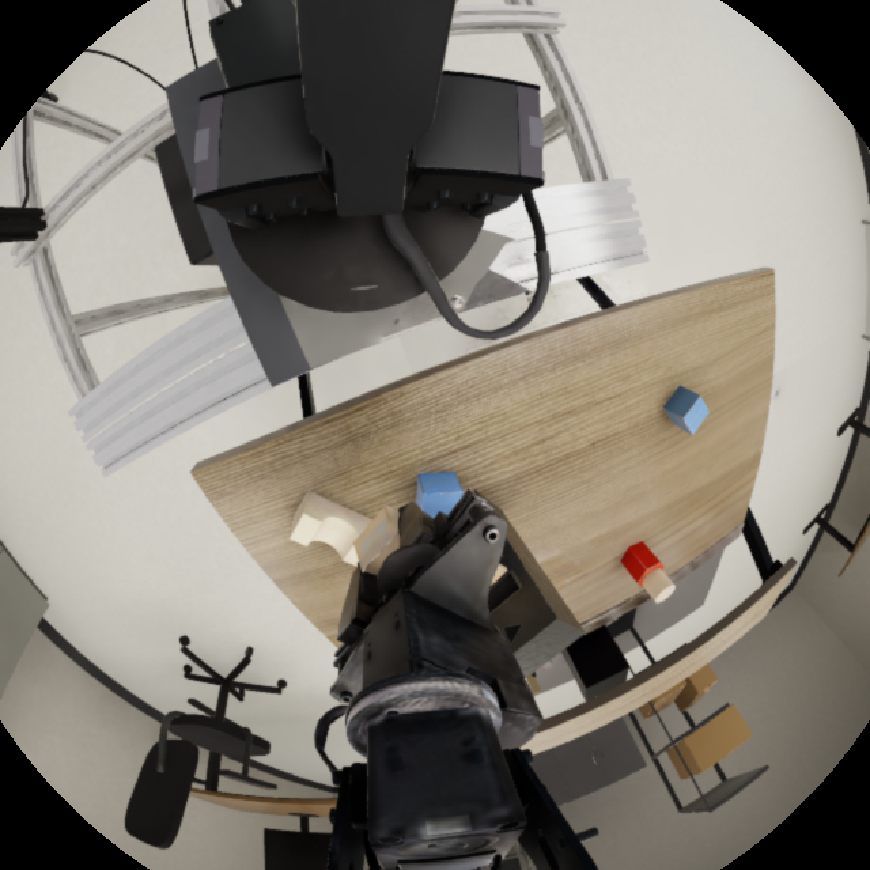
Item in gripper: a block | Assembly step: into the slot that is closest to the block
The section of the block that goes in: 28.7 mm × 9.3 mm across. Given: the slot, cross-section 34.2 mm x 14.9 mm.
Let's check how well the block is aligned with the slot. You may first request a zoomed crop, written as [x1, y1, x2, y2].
[340, 440, 570, 670]
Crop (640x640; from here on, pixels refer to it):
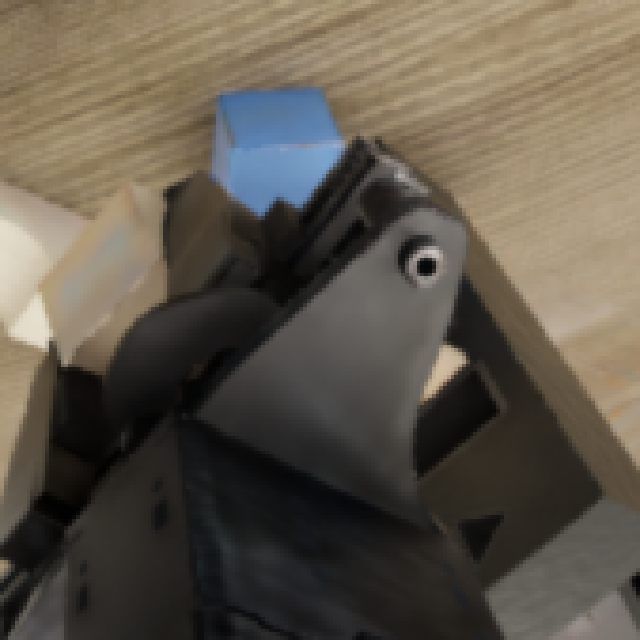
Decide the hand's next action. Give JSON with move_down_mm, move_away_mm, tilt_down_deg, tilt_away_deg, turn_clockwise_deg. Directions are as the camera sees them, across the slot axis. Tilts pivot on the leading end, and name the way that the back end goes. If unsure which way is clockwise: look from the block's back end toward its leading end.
{"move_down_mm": 6.8, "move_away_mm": -3.9, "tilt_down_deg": -7, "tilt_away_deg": 5, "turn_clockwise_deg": 0}
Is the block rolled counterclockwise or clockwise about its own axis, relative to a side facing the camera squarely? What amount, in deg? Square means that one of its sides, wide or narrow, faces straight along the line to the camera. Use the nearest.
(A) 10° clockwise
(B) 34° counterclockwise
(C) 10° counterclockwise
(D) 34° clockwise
D
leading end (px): [422, 398]
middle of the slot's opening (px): [431, 437]
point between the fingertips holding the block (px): [161, 295]
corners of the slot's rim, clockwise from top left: [368, 459], [475, 367], [500, 411], [387, 505]
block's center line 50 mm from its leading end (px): [264, 343]
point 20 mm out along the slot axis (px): [375, 407]
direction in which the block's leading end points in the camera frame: [0.71, 0.48, 0.51]
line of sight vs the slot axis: 43°
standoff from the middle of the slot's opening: 4.9 mm
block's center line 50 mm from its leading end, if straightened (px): [267, 309]
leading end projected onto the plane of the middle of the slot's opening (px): [435, 405]
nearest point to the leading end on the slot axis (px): [418, 430]
